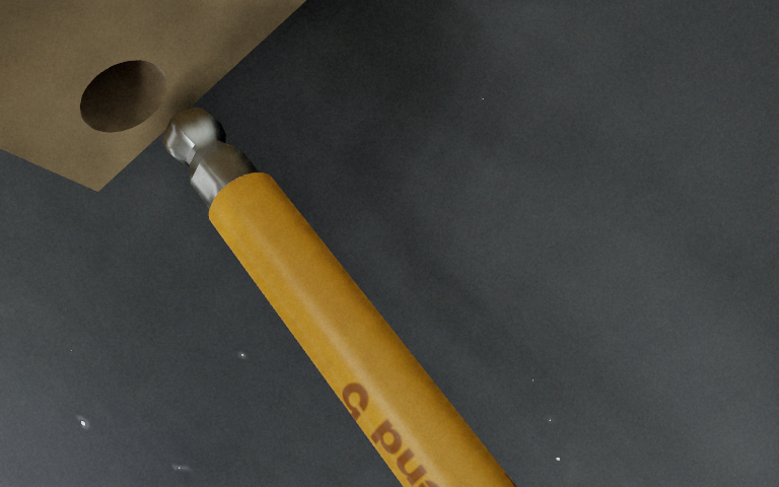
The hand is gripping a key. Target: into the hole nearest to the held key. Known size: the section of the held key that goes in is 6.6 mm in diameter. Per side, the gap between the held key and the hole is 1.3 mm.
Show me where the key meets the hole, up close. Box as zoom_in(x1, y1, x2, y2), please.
zoom_in(0, 0, 320, 320)
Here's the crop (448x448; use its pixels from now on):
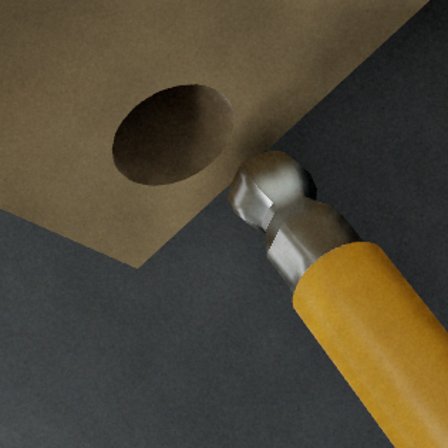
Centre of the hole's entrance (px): [175, 136]
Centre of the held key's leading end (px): [258, 173]
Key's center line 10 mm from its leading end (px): [326, 263]
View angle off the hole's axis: 49 degrees
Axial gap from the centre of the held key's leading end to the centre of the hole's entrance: 2.2 mm
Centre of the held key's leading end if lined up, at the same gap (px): [190, 156]
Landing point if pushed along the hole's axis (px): [244, 155]
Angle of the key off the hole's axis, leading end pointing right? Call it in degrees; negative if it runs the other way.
1
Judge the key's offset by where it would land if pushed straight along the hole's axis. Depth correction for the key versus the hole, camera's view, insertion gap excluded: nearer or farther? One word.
nearer
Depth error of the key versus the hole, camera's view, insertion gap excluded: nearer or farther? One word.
farther
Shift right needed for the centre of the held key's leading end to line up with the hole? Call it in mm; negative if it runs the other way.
-3.2
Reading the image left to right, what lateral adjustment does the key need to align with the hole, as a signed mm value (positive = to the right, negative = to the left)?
-3.2 mm
